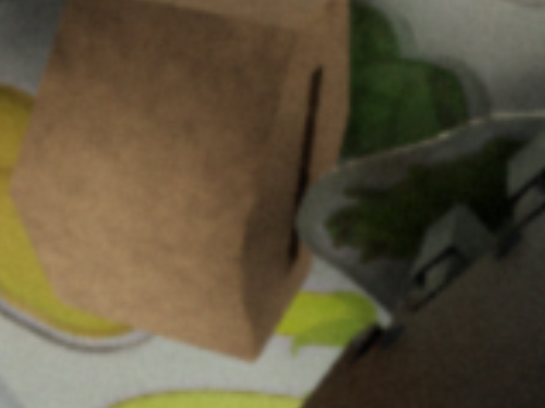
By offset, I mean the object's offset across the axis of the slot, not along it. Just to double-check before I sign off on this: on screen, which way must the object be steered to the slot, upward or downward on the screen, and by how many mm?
Upward, 6.4 mm
